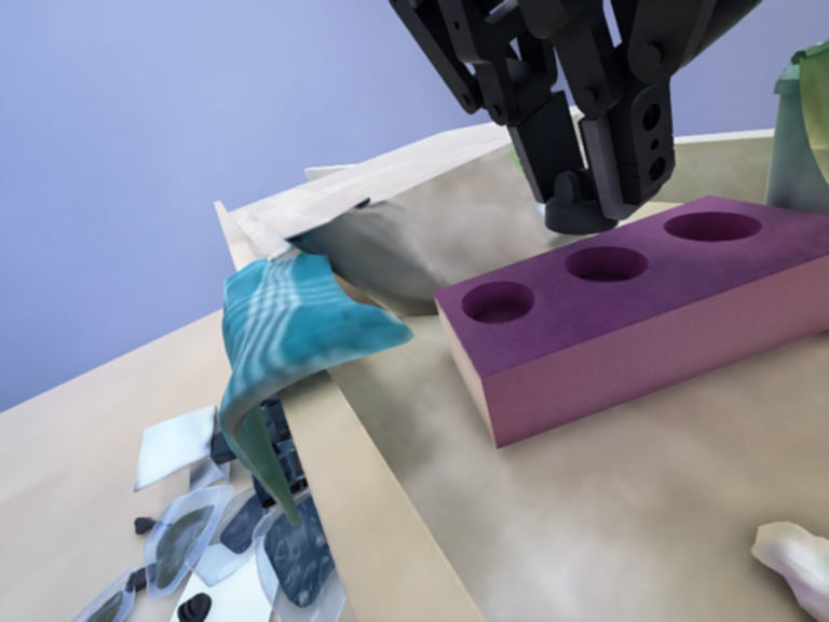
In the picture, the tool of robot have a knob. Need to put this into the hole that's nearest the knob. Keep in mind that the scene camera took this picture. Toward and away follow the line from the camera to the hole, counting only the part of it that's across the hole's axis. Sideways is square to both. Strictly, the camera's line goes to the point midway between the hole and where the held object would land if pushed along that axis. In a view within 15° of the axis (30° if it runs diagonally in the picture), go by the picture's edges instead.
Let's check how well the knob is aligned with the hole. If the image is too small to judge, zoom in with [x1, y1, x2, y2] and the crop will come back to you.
[490, 160, 680, 350]
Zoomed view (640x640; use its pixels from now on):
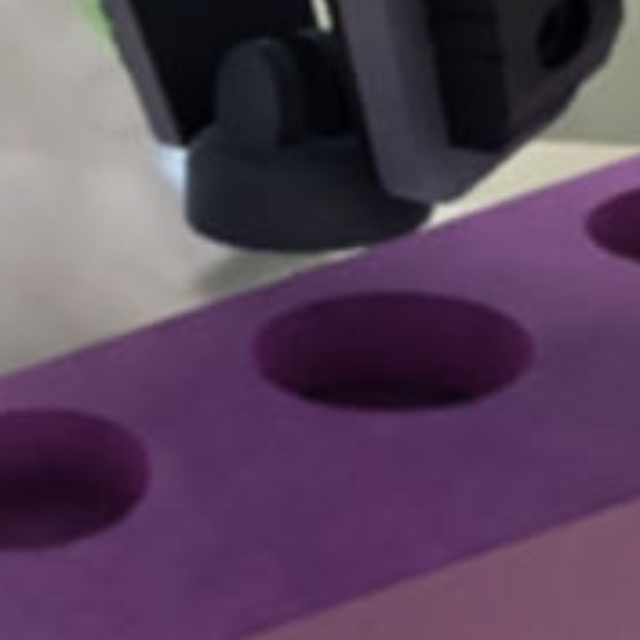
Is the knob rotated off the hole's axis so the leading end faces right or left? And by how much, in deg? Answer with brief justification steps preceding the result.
Leading end at (303, 215)
20 mm back along its center line: (314, 39)
If it were straight, that would be at (300, 43)
The difference has a component of 13.9 px right
At about 10.25 px/mm, that's 13.9 / 10.25 = 1.4 mm
Its top leans asin(1.4 / 20) = 4° that way, so its leading end points left
=> left, 4°
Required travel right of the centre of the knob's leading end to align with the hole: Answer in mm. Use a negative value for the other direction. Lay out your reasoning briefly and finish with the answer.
Leading end at (303, 215), hole at (383, 346)
Gap along the axis ≈ 12.6 mm
Pushed straight in, it lands at (304, 310)
Its miss has a component of 78.9 px left
Scale that way ≈ 9.43 px/mm
Offset = 78.9 / 9.43 = 8.4 mm
=> 8.4
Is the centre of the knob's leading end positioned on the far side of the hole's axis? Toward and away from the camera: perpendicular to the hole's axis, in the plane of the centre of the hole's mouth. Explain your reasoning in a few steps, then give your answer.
Leading end at (303, 215), hole at (383, 346)
Gap along the axis ≈ 12.6 mm
Pushed straight in, it lands at (304, 310)
Its miss has a component of 41.4 px to the far side
Scale that way ≈ 3.81 px/mm
Offset = 41.4 / 3.81 = 10.9 mm
=> yes
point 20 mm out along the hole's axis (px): (387, 178)
